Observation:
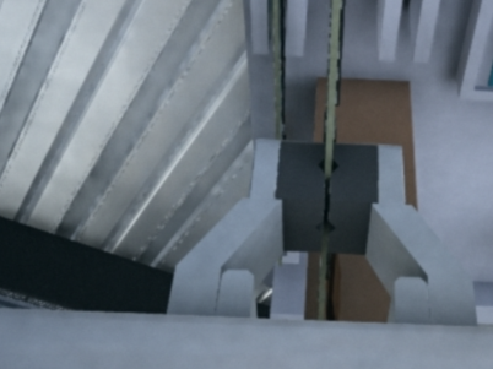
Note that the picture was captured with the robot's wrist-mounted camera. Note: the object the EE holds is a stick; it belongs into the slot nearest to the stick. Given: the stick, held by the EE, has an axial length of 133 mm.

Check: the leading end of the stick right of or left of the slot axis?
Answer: Left
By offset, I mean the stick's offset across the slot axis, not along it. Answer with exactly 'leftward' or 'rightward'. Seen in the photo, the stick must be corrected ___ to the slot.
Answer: rightward
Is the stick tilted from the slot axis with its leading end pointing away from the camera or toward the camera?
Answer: Toward
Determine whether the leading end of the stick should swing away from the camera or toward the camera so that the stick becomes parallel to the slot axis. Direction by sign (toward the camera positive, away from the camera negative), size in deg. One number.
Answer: -2
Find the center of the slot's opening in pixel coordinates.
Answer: [333, 290]
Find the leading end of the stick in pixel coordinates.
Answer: [321, 284]
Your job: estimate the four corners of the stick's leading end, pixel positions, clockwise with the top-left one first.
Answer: [321, 238], [325, 238], [322, 334], [317, 334]
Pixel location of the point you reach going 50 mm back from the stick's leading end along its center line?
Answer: [328, 159]
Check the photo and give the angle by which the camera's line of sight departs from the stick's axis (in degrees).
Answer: 33°
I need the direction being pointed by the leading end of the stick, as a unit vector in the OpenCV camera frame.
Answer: [-0.04, 0.68, 0.73]
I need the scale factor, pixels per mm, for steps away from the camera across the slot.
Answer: 3.2
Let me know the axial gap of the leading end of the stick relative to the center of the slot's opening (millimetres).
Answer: 2.3 mm
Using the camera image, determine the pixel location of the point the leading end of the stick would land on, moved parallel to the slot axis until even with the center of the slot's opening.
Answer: [321, 288]
